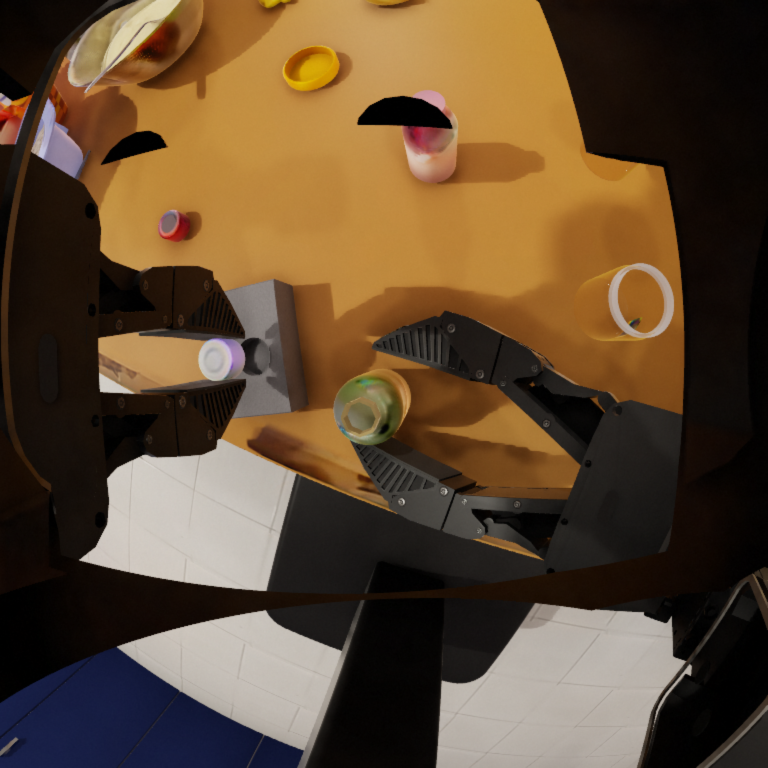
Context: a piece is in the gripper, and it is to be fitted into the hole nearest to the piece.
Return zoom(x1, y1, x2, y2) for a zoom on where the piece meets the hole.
zoom(190, 310, 290, 410)
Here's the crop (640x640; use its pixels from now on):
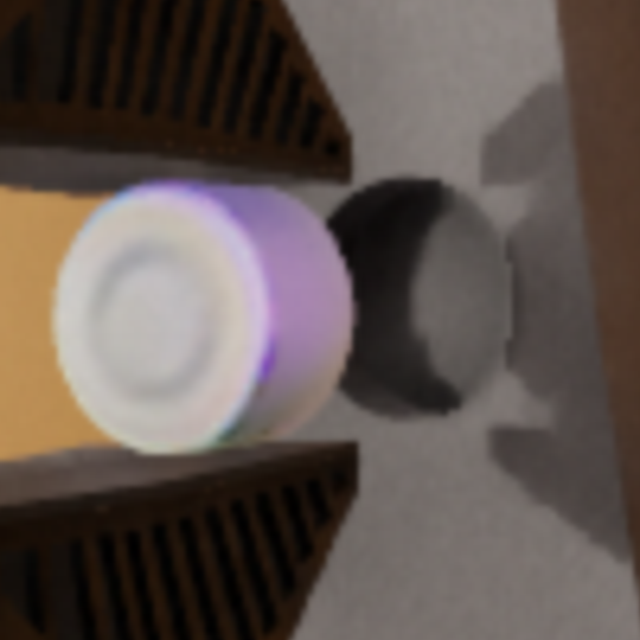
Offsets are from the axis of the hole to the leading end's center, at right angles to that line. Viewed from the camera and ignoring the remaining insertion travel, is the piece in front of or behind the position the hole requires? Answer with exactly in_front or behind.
behind
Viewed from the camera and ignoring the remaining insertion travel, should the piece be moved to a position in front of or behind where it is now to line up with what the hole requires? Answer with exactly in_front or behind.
in_front
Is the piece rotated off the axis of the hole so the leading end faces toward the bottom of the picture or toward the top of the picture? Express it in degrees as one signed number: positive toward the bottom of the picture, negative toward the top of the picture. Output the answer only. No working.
+1
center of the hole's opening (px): [406, 299]
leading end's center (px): [247, 313]
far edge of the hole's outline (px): [303, 307]
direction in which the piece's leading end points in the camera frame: [0.13, -0.09, 0.99]
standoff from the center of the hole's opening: 0.025 m
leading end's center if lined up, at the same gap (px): [274, 310]
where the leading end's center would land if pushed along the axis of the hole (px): [381, 302]
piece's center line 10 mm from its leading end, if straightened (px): [187, 318]
